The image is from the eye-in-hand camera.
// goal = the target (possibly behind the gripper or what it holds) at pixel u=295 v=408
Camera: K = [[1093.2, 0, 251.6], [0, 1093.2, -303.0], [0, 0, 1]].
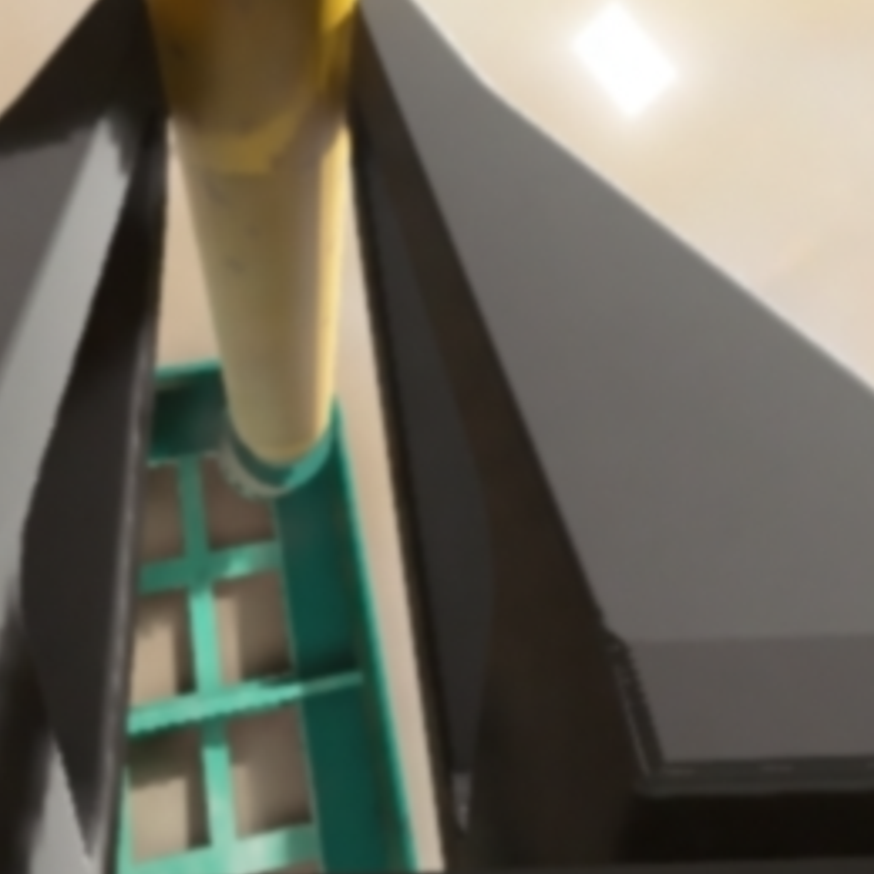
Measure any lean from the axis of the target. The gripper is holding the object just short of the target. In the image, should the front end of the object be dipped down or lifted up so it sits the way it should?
up

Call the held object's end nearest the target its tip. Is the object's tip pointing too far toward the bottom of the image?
Yes

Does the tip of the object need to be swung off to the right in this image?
No.

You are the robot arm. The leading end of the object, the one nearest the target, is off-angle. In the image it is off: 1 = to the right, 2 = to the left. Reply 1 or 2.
1

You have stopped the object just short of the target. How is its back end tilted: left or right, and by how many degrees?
Left, 9°

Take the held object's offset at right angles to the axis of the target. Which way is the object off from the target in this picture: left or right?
left

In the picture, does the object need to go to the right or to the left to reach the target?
It needs to go to the right.
